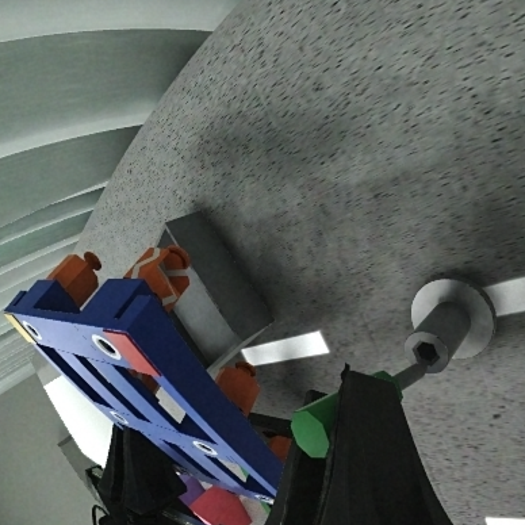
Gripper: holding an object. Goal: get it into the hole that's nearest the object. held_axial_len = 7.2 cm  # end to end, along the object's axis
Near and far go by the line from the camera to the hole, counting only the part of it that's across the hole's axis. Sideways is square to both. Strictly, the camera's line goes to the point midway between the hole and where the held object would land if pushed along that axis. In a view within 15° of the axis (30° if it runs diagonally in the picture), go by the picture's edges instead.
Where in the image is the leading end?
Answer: (425, 366)

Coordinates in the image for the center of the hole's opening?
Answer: (425, 353)

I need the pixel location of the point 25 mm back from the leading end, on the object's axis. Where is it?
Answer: (394, 385)

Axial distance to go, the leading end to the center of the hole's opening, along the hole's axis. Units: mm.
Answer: 4.5 mm

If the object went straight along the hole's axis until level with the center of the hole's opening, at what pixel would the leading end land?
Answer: (429, 361)

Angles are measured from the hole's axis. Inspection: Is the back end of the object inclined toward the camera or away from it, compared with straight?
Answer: The back end is inclined 7° toward the camera.

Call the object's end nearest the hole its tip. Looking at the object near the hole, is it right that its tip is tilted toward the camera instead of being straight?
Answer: No

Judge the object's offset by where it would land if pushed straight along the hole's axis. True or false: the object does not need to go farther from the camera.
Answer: True

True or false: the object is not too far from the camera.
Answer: False

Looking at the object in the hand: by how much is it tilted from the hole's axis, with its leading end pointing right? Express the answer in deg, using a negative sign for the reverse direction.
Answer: +12

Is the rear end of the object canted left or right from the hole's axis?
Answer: left

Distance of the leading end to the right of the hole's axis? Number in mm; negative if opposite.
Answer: +3.4

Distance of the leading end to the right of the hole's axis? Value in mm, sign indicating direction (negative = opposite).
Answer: +3.4
